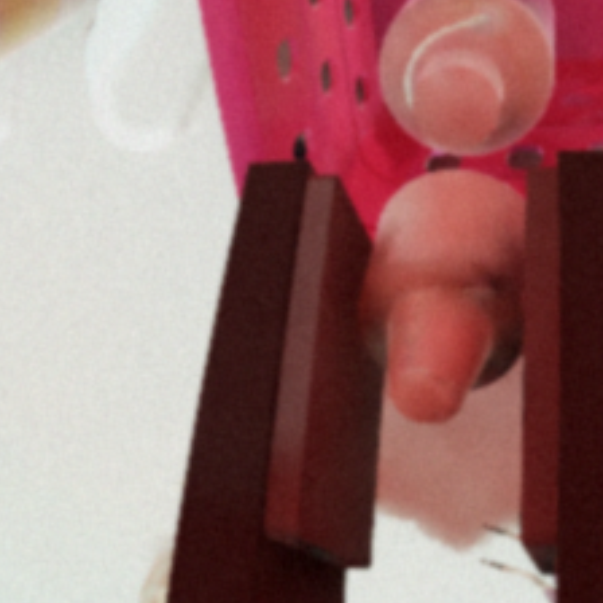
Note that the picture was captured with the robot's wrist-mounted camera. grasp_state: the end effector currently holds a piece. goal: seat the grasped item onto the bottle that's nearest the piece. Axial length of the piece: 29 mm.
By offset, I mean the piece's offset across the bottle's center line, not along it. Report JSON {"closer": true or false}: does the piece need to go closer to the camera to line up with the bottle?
{"closer": true}

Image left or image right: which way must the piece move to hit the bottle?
Image left

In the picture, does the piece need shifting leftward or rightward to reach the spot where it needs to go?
It needs shifting leftward.

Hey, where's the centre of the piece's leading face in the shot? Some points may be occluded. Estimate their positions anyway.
(460, 242)

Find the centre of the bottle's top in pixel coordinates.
(455, 107)

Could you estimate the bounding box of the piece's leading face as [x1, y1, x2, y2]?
[378, 167, 543, 311]

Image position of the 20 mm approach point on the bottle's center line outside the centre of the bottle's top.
(439, 161)

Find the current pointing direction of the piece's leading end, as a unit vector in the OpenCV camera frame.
[0.08, -0.46, 0.88]

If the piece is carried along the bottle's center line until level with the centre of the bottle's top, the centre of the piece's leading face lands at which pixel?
(482, 135)

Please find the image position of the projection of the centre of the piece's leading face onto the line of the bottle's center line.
(425, 209)

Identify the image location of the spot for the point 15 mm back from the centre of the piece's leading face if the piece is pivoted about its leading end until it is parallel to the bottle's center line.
(445, 312)

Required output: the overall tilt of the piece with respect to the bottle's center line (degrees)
1°
